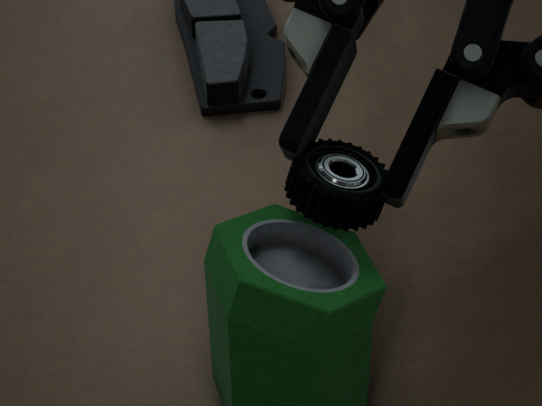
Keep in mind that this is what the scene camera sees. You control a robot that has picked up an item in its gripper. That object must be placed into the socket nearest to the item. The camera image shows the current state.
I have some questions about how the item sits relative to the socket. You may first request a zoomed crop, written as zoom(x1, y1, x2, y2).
zoom(200, 90, 490, 380)
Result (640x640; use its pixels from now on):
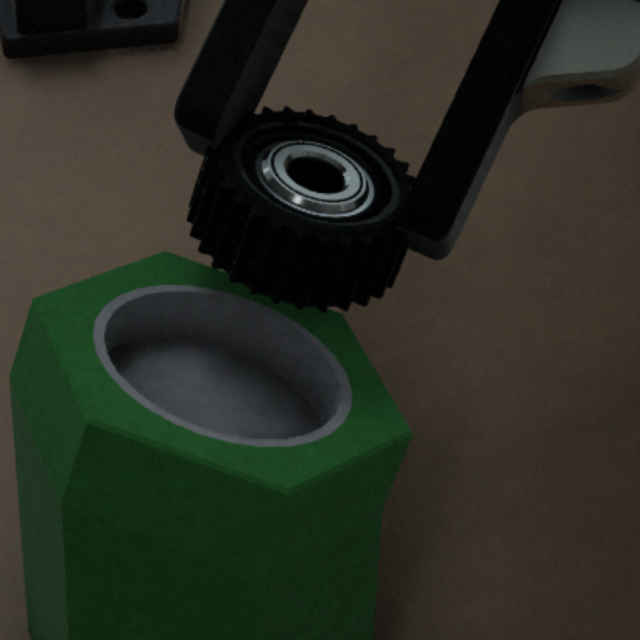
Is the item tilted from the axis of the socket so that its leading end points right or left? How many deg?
0°
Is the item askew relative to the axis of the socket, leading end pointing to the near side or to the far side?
far side
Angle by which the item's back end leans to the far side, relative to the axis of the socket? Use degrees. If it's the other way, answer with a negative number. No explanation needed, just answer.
-7
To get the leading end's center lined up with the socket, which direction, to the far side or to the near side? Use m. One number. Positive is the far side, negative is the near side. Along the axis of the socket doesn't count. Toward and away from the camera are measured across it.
-0.0174
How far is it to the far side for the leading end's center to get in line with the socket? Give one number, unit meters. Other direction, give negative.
-0.0174
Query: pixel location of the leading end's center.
[291, 244]
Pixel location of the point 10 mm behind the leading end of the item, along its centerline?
[312, 184]
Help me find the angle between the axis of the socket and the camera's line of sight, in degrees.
58°
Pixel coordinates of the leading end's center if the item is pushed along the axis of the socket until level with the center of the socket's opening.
[270, 305]
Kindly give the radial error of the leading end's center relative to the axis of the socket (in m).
0.0177 m
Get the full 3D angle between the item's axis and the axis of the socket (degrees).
7°
